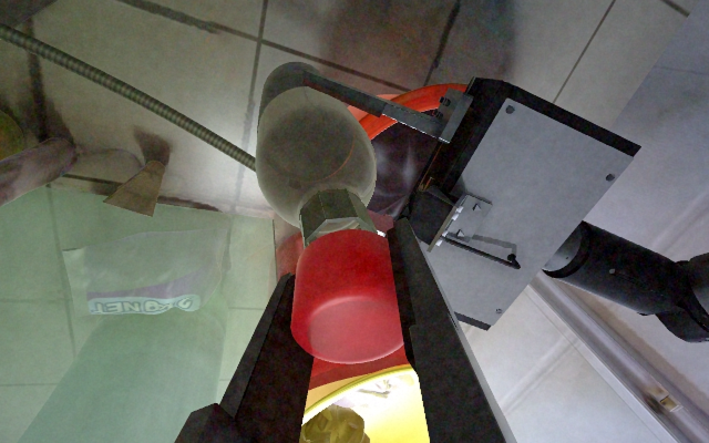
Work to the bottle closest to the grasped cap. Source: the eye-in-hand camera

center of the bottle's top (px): (341, 248)
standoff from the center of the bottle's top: 11.1 mm
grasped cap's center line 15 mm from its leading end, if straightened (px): (361, 303)
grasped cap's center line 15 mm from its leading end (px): (353, 306)
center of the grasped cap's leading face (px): (349, 266)
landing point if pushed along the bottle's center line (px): (342, 245)
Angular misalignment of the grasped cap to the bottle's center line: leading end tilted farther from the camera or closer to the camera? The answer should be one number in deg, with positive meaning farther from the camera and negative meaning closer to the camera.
-1
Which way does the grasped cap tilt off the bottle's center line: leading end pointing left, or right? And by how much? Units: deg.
9 degrees right
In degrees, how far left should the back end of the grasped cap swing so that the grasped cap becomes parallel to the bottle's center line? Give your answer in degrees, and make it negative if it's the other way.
-9
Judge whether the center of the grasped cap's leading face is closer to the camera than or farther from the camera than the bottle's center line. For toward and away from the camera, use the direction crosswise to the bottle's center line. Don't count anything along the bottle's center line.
closer
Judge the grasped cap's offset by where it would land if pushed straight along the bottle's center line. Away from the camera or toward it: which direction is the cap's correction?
Away from the camera.
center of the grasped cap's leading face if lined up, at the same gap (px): (348, 270)
